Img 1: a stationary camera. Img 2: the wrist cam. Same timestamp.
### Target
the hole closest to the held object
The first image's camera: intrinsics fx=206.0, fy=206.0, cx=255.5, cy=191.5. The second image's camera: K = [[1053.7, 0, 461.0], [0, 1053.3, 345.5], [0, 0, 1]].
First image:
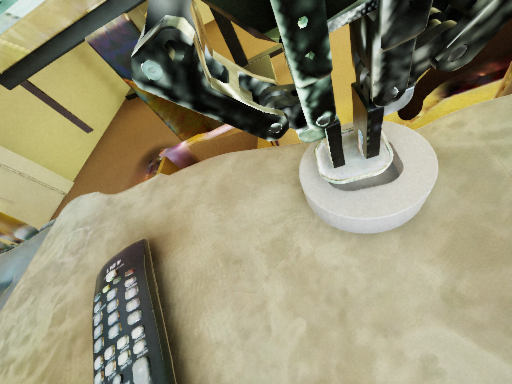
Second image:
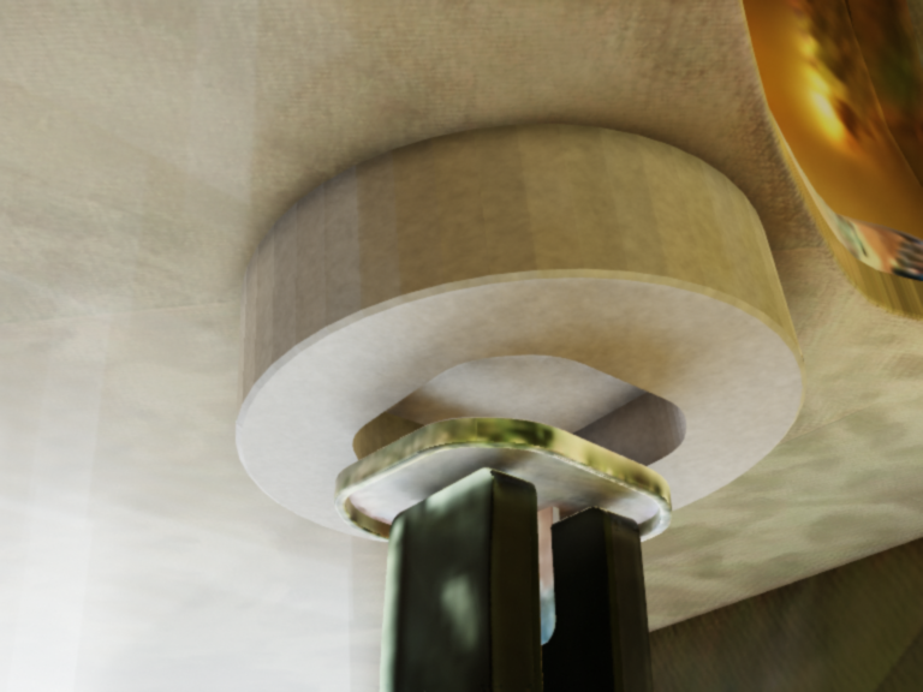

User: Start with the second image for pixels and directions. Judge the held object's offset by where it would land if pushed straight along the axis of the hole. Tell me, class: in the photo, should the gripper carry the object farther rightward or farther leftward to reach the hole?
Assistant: It should carry it farther rightward.

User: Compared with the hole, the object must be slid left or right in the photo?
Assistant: Right

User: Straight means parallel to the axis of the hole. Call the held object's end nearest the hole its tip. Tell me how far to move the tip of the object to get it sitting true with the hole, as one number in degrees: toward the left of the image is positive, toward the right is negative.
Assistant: 5.6°

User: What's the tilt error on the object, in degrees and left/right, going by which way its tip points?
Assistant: 5.6° right

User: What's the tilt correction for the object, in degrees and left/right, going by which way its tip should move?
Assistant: 5.6° left

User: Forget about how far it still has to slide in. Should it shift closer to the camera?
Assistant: No

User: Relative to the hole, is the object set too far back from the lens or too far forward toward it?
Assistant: Too far forward toward the lens, 4.3 mm.

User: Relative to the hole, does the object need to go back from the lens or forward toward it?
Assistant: Back from the lens, 4.3 mm.
